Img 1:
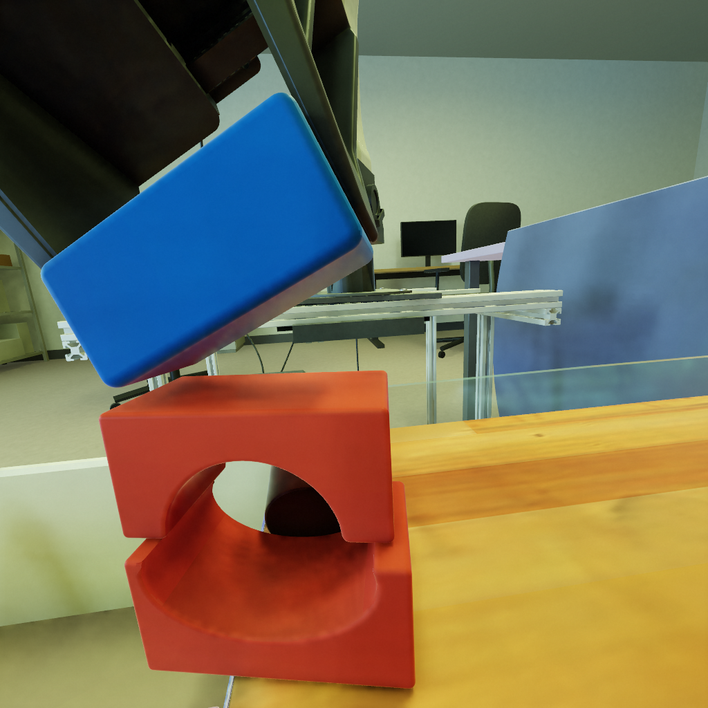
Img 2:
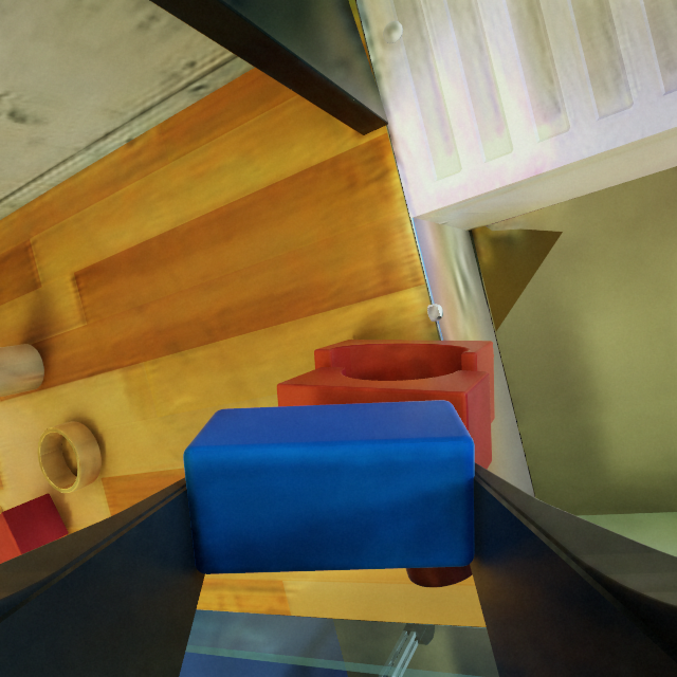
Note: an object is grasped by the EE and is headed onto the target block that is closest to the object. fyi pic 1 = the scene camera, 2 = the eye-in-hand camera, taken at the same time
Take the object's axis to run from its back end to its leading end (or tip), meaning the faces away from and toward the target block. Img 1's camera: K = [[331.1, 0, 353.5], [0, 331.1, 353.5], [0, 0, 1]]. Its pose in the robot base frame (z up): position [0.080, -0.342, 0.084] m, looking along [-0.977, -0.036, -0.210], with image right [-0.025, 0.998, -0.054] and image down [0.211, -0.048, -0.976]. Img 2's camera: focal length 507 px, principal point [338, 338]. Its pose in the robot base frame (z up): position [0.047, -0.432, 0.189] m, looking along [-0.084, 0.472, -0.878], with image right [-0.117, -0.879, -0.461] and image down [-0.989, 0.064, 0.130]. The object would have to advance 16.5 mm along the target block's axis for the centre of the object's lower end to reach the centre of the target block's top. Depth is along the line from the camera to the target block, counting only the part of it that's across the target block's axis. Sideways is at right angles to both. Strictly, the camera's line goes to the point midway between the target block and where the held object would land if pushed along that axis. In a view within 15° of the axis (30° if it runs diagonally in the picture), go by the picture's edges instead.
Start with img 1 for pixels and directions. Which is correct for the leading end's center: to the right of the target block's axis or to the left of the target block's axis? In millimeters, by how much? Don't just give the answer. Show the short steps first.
Leading end at [256, 319], target block at [262, 388]
Gap along the axis ≈ 16.5 mm
Pushed straight on, it lands at [264, 388]
Its miss has a component of 2.4 px right
Scale that way ≈ 4.34 px/mm
Offset = 2.4 / 4.34 = 0.6 mm
So: Right, 0.6 mm
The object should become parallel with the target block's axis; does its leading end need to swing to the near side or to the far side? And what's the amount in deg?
Far side, 14°
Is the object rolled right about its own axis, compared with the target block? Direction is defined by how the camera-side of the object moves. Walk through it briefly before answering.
Across its leading end, its midline runs from [157, 377] to [372, 251]
Matched to the target block, that would run from [155, 378] to [372, 252]
So it's rolled about 2° left
So: No
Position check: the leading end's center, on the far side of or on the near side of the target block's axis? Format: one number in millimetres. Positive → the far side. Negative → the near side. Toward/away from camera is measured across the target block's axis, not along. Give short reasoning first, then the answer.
Img 1: leading end at [256, 319], target block at [262, 388]
Img 2: leading end at [335, 455], target block at [364, 437]
Let g be the gap along the axis, d the offset away from img 1's camera, and s the offset to the right in img 1
s ≈ 0.6 mm
In img 1 it looks 15.7 mm out along the axis: 0.96 g + 0.28 d = 15.7
In img 2 it looks -0.6 mm across the axis (down is positive): 0.97 d - 0.25 s = -0.6
Solving: g = 16.5 mm, d = -0.5 mm
So: -0.5
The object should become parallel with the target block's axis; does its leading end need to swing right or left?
Left
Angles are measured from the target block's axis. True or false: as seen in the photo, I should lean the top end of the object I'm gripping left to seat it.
False
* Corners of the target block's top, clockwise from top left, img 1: [92, 414], [180, 374], [388, 368], [389, 409]
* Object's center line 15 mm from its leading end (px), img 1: [223, 260]
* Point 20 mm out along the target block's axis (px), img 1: [252, 304]
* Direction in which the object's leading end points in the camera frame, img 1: [0.48, 0.87, 0.08]
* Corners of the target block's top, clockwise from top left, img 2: [274, 382], [466, 392], [470, 502], [281, 474]
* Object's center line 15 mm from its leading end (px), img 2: [333, 481]
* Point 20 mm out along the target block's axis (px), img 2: [331, 461]
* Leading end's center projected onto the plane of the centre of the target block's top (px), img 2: [361, 436]
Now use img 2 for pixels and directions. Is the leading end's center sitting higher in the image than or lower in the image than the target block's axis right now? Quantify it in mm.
Higher, 0.6 mm
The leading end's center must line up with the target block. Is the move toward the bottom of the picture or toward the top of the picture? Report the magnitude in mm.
Down, 0.6 mm
